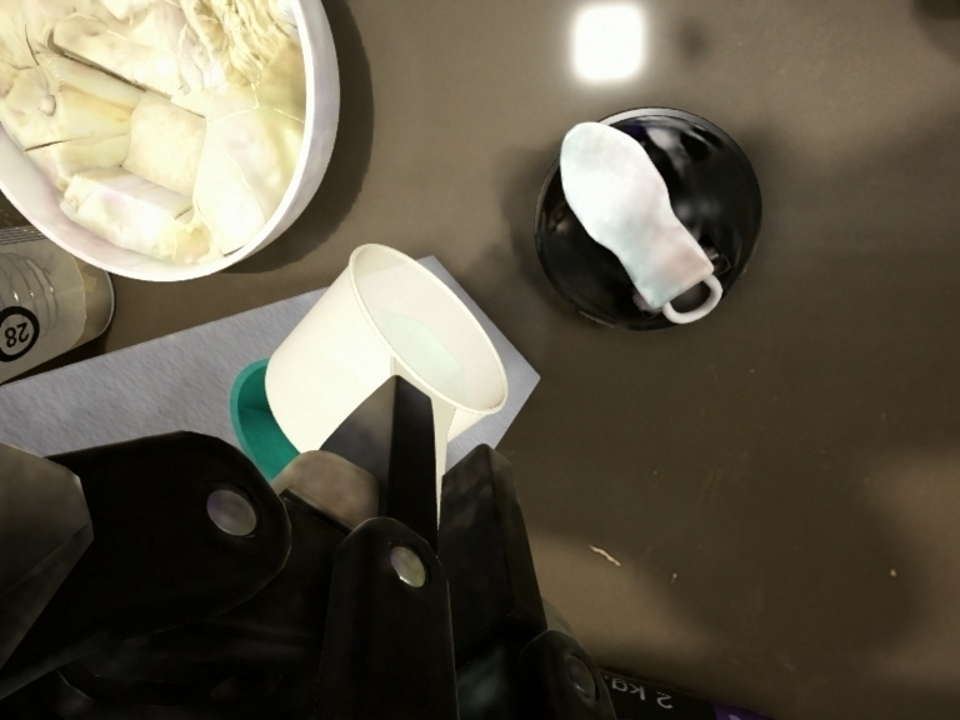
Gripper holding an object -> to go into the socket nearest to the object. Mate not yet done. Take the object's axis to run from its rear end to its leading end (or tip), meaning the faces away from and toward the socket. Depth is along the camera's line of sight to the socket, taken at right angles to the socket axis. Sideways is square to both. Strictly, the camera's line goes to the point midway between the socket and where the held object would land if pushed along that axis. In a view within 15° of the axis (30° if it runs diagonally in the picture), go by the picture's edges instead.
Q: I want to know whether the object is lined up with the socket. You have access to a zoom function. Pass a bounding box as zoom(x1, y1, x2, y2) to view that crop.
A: zoom(170, 290, 490, 610)
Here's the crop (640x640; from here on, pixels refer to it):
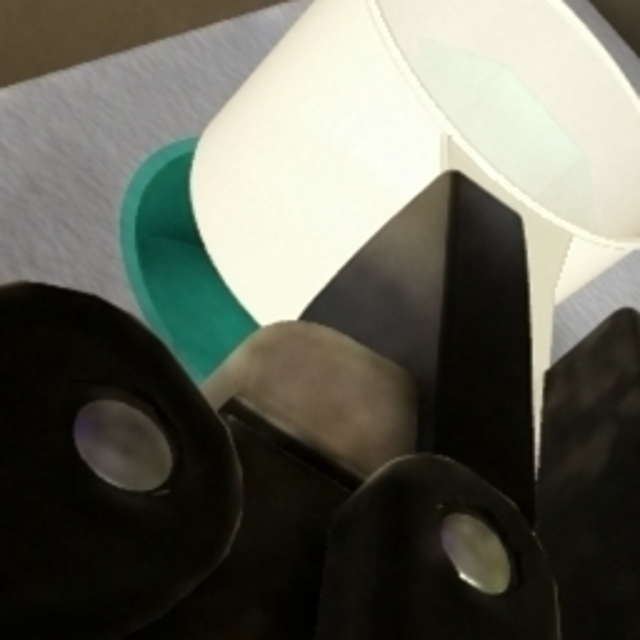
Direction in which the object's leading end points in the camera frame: [-0.71, 0.60, 0.37]
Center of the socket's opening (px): (298, 288)
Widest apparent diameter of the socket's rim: 360 px
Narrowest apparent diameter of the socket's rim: 227 px

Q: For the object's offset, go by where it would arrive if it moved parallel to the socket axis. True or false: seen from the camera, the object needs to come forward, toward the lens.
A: False

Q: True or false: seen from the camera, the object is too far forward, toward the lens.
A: True
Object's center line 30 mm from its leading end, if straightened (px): (490, 104)
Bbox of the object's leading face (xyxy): [185, 115, 464, 398]
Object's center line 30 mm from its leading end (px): (493, 105)

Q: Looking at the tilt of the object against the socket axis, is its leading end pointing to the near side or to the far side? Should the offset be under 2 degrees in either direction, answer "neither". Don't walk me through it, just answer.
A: neither

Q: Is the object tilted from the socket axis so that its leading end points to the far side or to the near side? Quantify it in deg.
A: Near side, 1 degree

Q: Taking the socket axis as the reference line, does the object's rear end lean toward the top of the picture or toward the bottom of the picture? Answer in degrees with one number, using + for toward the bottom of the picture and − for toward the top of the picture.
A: 1
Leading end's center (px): (335, 250)
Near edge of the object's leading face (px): (253, 327)
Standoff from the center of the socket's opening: 10 mm
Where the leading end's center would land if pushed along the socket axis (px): (290, 292)
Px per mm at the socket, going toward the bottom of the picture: 7.6
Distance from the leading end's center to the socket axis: 2 mm
